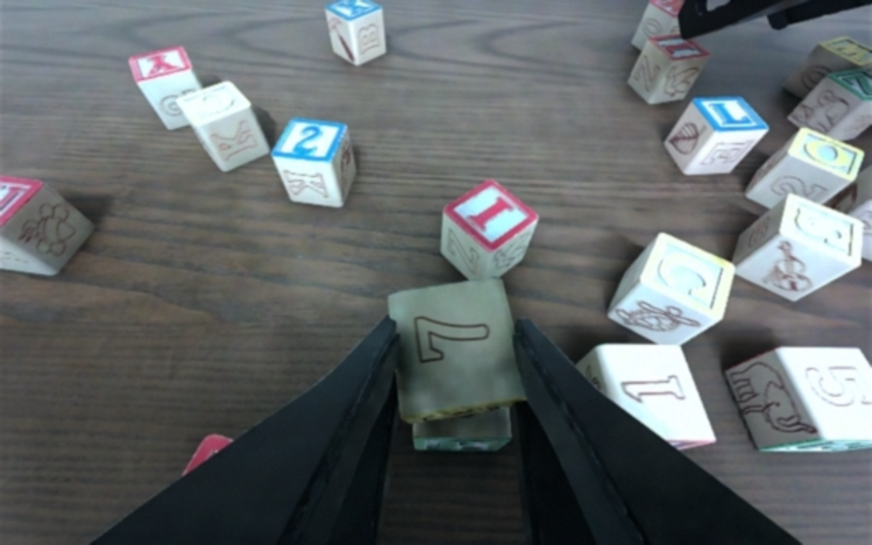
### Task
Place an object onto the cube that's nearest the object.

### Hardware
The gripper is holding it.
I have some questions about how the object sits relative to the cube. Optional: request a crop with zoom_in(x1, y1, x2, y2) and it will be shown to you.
zoom_in(350, 310, 560, 520)
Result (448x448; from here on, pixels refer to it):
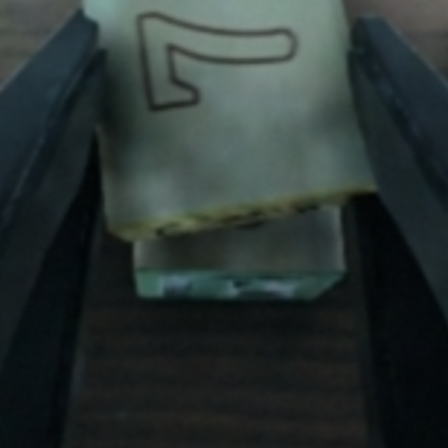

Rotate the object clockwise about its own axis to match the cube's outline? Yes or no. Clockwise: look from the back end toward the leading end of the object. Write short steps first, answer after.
Across its leading end, its midline runs from (117, 131) to (316, 99)
Matched to the cube, that would run from (116, 114) to (318, 115)
So it's rolled about 9° anticlockwise
Answer: Yes

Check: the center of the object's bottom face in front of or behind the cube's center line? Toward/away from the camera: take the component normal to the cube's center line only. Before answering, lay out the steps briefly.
Leading end at (217, 115), cube at (238, 162)
Gap along the axis ≈ 4.1 mm
Pushed straight on, it lands at (215, 123)
Its miss has a component of 30.6 px away from the viewer
Scale that way ≈ 6.61 px/mm
Offset = 30.6 / 6.61 = 4.6 mm
Answer: Behind

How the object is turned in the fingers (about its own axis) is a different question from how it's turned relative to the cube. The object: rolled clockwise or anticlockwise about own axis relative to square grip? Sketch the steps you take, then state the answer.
Across its leading end, its midline runs from (117, 131) to (316, 99)
Square in the fingers, that would run from (116, 111) to (318, 118)
So it's rolled about 11° anticlockwise
Answer: Anticlockwise

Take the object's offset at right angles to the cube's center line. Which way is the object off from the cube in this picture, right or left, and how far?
Left, 4.7 mm

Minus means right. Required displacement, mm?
-4.7 mm

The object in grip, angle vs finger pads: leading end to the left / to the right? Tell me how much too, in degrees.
Left, 1 degree

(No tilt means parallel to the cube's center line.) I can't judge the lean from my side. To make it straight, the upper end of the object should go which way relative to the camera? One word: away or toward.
away
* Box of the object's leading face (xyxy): [105, 2, 340, 242]
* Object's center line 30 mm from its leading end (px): (225, 66)
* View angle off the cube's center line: 16 degrees
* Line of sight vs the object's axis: 10 degrees
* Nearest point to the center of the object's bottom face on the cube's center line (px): (241, 154)
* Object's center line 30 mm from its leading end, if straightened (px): (234, 30)
